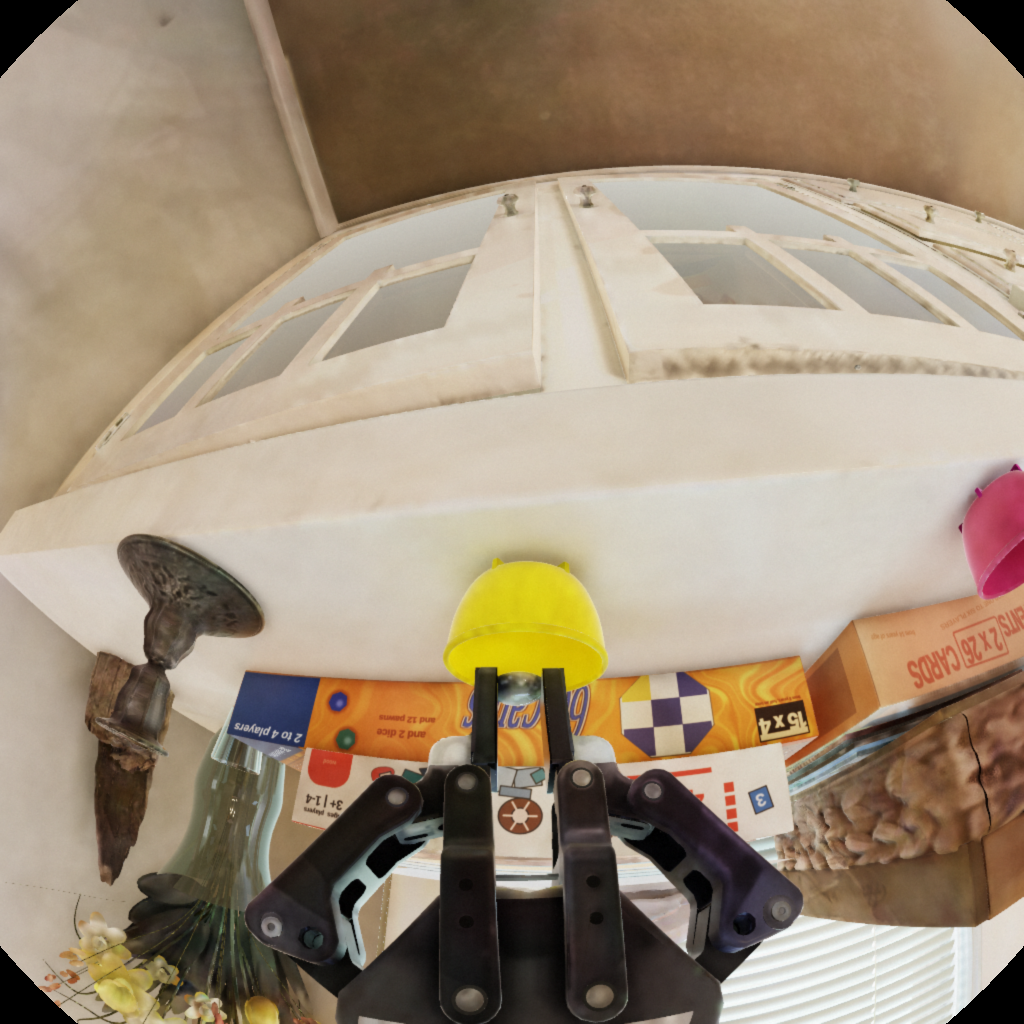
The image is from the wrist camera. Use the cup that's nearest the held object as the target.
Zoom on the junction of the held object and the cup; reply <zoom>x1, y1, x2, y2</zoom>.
<zoom>340, 530, 620, 810</zoom>
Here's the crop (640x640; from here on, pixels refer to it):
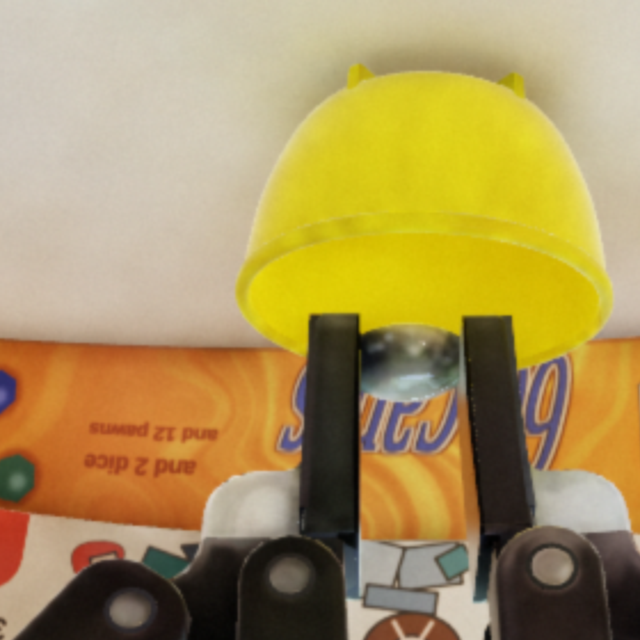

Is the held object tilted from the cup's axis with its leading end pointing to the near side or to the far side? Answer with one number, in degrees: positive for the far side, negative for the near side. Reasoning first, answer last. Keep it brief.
Leading end at (406, 343)
10 mm back along its center line: (408, 401)
If it were straight, that would be at (403, 403)
The difference has a component of 2.4 px to the near side
At about 2.2 px/mm, that's 2.4 / 2.2 = 1.1 mm
Its rear end leans asin(1.1 / 10) = 6° that way, so its leading end points to the far side
So: 6

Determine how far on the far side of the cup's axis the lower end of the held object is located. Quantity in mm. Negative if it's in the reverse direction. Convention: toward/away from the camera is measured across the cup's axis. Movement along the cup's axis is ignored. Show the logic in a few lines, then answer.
Leading end at (406, 343), cup at (423, 314)
Gap along the axis ≈ 5.0 mm
Pushed straight in, it lands at (408, 313)
Its miss has a component of 0.4 px to the near side
Scale that way ≈ 2.61 px/mm
Offset = 0.4 / 2.61 = 0.2 mm
So: -0.2

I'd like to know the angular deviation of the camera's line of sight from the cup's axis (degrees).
66°

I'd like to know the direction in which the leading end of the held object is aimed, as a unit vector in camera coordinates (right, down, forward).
[-0.02, -0.65, 0.76]

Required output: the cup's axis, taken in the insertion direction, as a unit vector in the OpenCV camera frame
[0.05, -0.73, 0.69]

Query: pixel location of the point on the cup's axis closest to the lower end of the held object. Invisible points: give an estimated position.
(422, 344)
